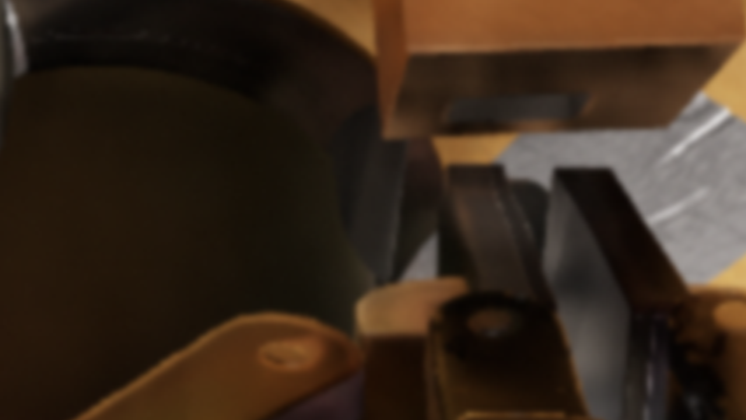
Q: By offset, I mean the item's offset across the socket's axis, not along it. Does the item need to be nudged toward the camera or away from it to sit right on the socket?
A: Toward it

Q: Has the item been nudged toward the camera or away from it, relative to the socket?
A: Away from it

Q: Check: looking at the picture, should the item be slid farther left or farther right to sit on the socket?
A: Farther right

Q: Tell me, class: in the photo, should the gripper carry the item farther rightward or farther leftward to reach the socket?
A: It should carry it farther rightward.

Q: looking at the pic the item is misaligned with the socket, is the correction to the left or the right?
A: to the right
